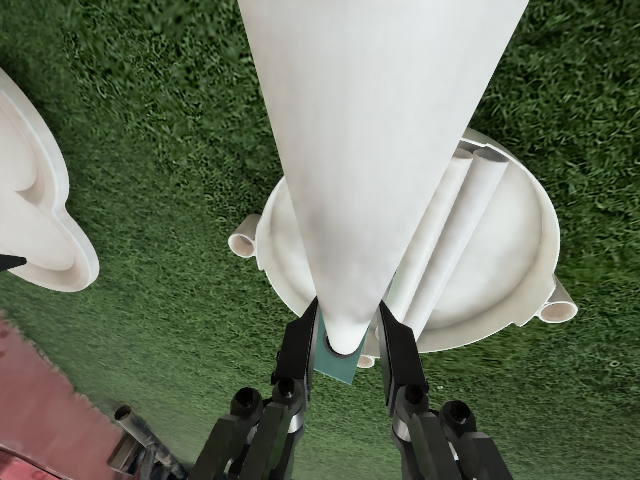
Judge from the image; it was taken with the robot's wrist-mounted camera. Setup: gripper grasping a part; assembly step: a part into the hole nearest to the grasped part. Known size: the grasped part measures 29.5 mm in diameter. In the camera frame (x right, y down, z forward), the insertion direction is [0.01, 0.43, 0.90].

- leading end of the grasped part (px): [344, 337]
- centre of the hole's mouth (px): [341, 338]
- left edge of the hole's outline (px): [326, 338]
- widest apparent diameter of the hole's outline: 33 px
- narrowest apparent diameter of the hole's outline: 31 px
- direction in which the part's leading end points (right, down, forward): [0.06, 0.44, 0.90]
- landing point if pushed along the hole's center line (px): [343, 338]
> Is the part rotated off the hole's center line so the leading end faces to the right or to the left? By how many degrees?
3° right
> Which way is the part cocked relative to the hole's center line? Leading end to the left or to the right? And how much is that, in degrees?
3° right
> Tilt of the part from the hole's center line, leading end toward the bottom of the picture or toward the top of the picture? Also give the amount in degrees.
1° down
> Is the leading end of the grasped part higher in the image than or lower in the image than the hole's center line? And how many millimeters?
0.2 mm lower
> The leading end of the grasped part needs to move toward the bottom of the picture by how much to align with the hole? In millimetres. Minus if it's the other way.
-0.2
